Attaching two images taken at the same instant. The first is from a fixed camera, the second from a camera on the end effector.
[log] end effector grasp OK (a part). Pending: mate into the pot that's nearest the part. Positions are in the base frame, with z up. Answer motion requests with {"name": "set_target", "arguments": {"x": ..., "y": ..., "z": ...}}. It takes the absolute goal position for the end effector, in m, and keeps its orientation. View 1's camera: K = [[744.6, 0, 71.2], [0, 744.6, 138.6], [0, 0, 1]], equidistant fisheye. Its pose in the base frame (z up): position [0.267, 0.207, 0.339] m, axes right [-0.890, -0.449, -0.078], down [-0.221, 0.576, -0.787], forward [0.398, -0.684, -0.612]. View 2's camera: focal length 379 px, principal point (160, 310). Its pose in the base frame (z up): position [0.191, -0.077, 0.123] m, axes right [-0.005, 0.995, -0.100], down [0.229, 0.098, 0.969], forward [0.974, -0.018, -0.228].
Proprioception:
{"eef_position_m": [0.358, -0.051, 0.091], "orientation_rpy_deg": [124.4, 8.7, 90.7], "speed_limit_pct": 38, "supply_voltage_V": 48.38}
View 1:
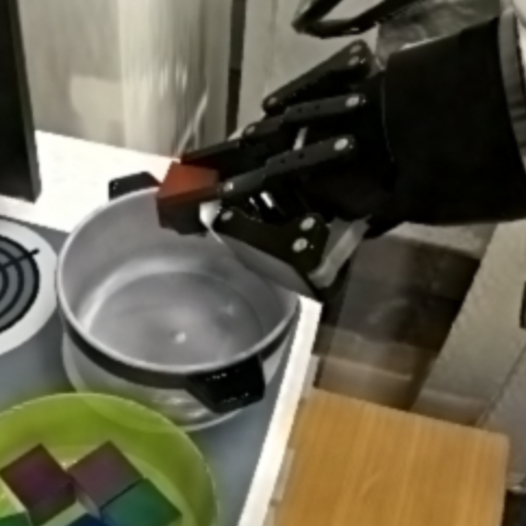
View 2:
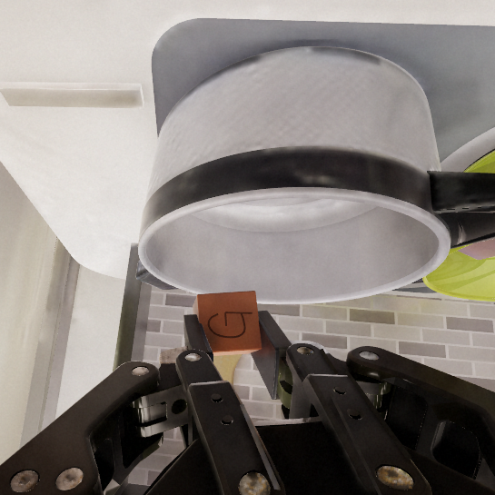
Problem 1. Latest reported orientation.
[124.4, 8.7, 90.7]
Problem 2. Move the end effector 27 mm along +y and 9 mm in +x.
{"name": "set_target", "arguments": {"x": 0.367, "y": -0.024, "z": 0.091}}
